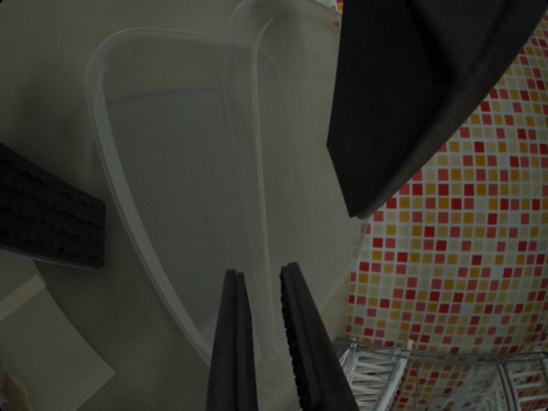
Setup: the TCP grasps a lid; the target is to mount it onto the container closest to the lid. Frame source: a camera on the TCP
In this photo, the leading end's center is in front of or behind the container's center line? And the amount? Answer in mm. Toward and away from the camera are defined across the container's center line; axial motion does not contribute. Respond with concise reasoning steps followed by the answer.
Leading end at [333, 206], container at [252, 207]
Gap along the axis ≈ 32.5 mm
Pushed straight on, it lands at [277, 206]
Its miss has a component of 25.0 px away from the viewer
Scale that way ≈ 1.11 px/mm
Offset = 25.0 / 1.11 = 22.5 mm
So: 22.5 mm behind
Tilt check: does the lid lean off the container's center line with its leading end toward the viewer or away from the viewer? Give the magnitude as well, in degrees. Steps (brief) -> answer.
Leading end at [333, 206]
10 mm back along its center line: [351, 213]
If it were straight, that would be at [353, 207]
The difference has a component of 0.2 px toward the viewer
At about 0.5 px/mm, that's 0.2 / 0.5 = 0.4 mm
Its rear end leans asin(0.4 / 10) = 2° that way, so its leading end points away from the viewer
So: 2° away
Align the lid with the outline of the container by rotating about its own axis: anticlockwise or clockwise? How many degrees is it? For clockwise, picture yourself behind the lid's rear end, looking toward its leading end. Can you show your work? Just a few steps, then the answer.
Across its leading end, its midline runs from [318, 306] to [341, 17]
Matched to the container, that would run from [315, 310] to [346, 20]
So it's rolled about 3° anticlockwise
So: 3° clockwise
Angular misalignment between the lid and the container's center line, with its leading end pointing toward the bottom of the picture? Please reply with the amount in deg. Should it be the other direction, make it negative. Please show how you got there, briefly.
Leading end at [333, 206]
10 mm back along its center line: [351, 213]
If it were straight, that would be at [353, 207]
The difference has a component of 6.5 px toward the bottom of the picture
At about 2.11 px/mm, that's 6.5 / 2.11 = 3.1 mm
Its rear end leans asin(3.1 / 10) = 18° that way, so its leading end points toward the top of the picture
So: -18
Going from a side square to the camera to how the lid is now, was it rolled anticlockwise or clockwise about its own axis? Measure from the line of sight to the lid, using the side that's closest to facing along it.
anticlockwise
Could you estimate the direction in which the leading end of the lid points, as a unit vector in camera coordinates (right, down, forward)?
[-0.76, -0.31, 0.56]
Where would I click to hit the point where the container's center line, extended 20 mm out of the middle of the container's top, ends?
[289, 207]
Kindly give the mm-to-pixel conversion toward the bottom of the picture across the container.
2.1
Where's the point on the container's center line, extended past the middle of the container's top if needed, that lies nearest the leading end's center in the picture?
[316, 207]
